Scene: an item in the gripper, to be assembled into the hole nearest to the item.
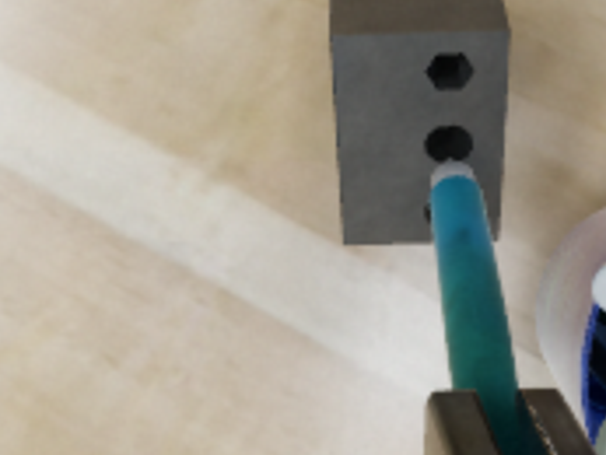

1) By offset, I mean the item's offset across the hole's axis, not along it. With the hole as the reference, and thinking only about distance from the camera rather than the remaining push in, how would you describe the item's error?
Closer to the camera than the target
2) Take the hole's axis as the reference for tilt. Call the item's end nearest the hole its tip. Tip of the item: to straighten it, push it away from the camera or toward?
Toward
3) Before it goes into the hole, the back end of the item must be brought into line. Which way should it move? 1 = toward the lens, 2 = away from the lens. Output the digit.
2
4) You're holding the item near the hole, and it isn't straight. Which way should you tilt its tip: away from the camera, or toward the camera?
toward
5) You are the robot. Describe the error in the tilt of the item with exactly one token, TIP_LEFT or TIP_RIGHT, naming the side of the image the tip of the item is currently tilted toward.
TIP_LEFT
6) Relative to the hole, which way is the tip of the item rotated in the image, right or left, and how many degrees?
Left, 2 degrees
